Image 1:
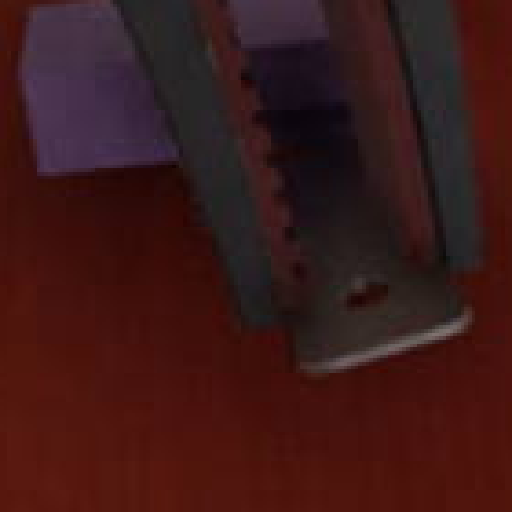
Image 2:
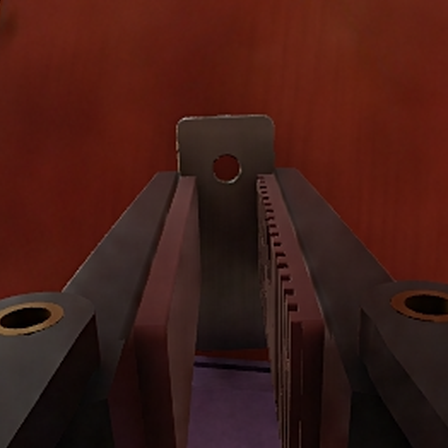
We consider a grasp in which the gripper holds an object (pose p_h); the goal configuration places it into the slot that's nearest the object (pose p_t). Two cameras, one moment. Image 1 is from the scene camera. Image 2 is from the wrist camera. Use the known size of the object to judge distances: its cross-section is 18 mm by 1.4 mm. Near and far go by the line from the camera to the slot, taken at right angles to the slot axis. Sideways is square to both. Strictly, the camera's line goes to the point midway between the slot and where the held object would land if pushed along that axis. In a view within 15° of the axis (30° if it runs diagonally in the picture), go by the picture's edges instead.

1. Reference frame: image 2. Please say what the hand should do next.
Tilt the object's back end 3° right and 4° to the far side, pivoting on its leading end. Roll it 12° clockwise, as seen from its back end. Move the object 0.5 mm right and 5.1 mm to the near side. Then slide it straight in.
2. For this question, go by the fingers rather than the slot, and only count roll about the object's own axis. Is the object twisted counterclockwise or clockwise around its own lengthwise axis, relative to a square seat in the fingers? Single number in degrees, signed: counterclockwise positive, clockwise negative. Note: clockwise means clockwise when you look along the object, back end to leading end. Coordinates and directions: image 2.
2
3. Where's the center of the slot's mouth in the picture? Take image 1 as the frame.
(286, 118)
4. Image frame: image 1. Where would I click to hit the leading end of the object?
(300, 158)
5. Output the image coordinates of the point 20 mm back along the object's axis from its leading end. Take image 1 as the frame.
(331, 222)
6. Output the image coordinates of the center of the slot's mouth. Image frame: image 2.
(235, 367)
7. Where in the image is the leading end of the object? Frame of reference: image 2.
(233, 349)
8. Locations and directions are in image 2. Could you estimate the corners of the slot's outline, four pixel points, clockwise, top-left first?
(190, 361), (283, 368), (282, 374), (187, 366)
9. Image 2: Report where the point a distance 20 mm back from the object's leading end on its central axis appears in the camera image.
(229, 258)
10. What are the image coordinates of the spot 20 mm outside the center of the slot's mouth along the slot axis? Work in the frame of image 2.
(237, 271)
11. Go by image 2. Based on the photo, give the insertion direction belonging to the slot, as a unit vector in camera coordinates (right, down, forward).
[-0.02, 0.91, 0.42]
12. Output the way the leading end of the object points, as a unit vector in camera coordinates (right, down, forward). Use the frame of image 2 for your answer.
[0.03, 0.87, 0.49]
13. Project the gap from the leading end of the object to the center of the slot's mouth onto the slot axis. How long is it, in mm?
1.9 mm
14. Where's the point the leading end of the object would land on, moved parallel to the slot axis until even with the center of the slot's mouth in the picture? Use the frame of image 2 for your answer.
(233, 357)
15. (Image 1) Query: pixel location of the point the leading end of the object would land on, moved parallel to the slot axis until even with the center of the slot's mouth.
(298, 151)
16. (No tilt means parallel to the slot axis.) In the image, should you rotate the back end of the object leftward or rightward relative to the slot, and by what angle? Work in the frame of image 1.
Leftward, 3°
